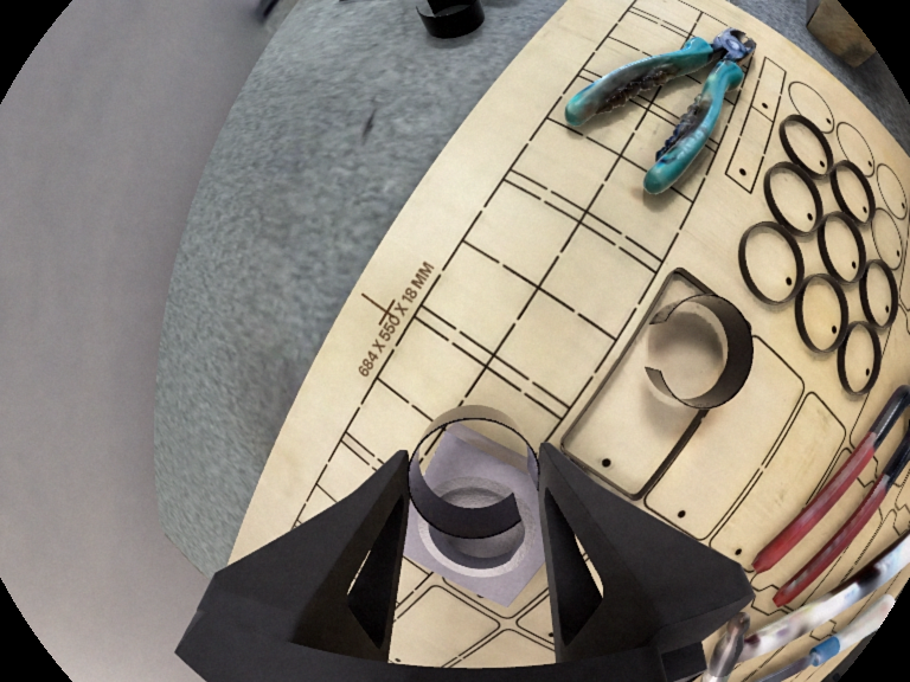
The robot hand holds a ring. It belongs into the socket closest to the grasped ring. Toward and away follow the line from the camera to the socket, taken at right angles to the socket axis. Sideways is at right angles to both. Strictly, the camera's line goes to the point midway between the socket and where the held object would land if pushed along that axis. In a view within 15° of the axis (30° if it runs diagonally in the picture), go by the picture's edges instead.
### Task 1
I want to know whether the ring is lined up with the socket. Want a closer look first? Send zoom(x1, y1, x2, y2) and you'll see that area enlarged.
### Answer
zoom(310, 252, 740, 682)
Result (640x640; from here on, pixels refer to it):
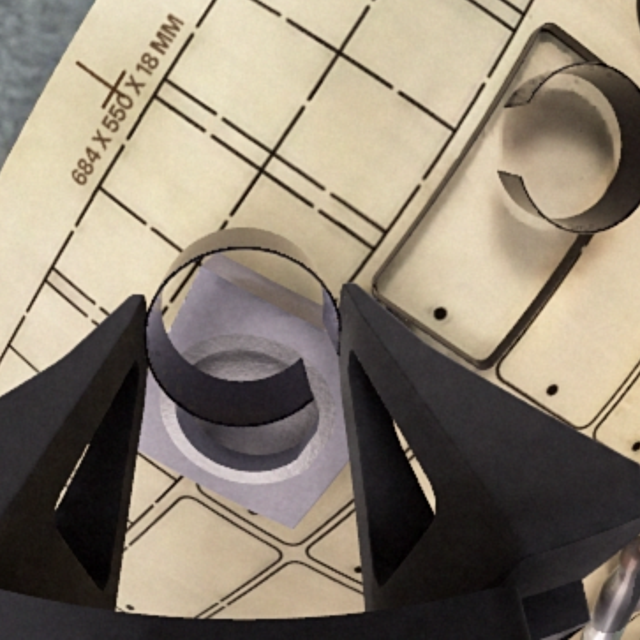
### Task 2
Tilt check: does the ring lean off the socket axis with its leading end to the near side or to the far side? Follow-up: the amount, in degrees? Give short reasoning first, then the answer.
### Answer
Leading end at (242,309)
20 mm back along its center line: (242,337)
If it were straight, that would be at (223,337)
The difference has a component of 7.2 px to the near side
At about 3.99 px/mm, that's 7.2 / 3.99 = 1.8 mm
Its tail end leans asin(1.8 / 20) = 5° that way, so its leading end points to the far side
=> 5° to the far side
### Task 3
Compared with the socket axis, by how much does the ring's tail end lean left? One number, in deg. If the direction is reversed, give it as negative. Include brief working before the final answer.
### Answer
Leading end at (242,309)
20 mm back along its center line: (242,337)
If it were straight, that would be at (223,337)
The difference has a component of 17.7 px right
At about 4.47 px/mm, that's 17.7 / 4.47 = 4.0 mm
Its tail end leans asin(4.0 / 20) = 12° that way, so its leading end points left
=> -12
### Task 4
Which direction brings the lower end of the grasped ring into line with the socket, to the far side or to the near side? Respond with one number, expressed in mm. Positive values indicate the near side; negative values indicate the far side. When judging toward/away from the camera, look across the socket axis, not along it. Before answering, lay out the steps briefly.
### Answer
Leading end at (242,309), socket at (244,414)
Gap along the axis ≈ 18.4 mm
Pushed straight in, it lands at (255,289)
Its miss has a component of 118.3 px to the near side
Scale that way ≈ 2.92 px/mm
Offset = 118.3 / 2.92 = 40.5 mm
=> -40.5
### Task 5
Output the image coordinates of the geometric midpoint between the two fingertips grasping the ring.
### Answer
(242,311)
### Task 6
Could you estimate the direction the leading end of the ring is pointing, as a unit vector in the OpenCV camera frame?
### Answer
[0.05, 0.01, 1.00]
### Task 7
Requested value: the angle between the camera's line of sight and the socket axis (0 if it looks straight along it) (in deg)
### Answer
33
